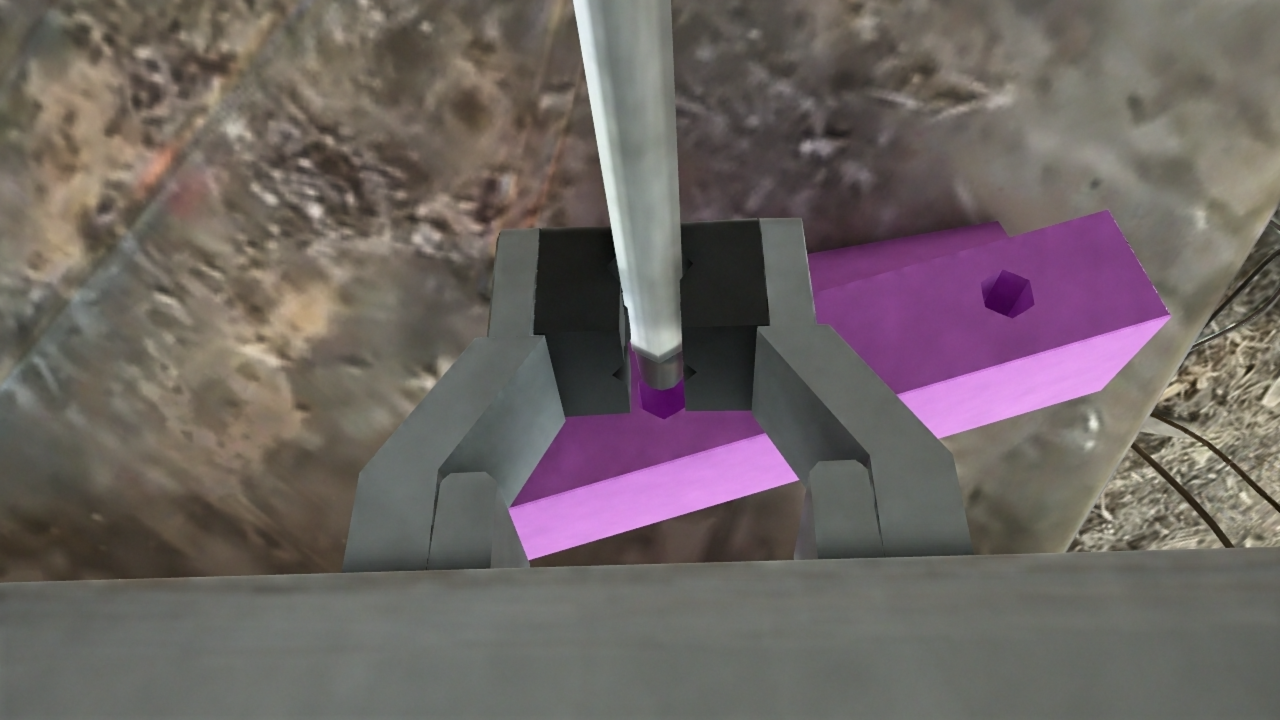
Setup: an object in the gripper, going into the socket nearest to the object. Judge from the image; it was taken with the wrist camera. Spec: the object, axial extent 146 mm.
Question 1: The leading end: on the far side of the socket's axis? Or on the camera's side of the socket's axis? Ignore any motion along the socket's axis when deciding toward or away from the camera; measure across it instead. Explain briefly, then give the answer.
Leading end at (662, 371), socket at (663, 392)
Gap along the axis ≈ 26.6 mm
Pushed straight in, it lands at (668, 433)
Its miss has a component of 40.5 px towards the camera
Scale that way ≈ 5.3 px/mm
Offset = 40.5 / 5.3 = 7.6 mm
=> Camera's side

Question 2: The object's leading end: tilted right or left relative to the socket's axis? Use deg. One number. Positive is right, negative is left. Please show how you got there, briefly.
Leading end at (662, 371)
50 mm back along its center line: (643, 185)
If it were straight, that would be at (642, 175)
The difference has a component of 0.3 px left
At about 9.77 px/mm, that's 0.3 / 9.77 = 0.0 mm
Its back end leans asin(0.0 / 50) = 0° that way
=> 0

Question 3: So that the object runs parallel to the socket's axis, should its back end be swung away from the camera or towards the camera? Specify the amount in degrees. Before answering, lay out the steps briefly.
Leading end at (662, 371)
50 mm back along its center line: (643, 185)
If it were straight, that would be at (642, 175)
The difference has a component of 10.1 px towards the camera
At about 8.12 px/mm, that's 10.1 / 8.12 = 1.2 mm
Its back end leans asin(1.2 / 50) = 1° that way, so its leading end points away from the camera
=> Away, 1°
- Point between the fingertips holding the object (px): (652, 248)
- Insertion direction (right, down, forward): [0.06, 0.41, 0.91]
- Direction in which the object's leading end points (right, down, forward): [0.06, 0.39, 0.92]
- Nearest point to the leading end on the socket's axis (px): (656, 326)
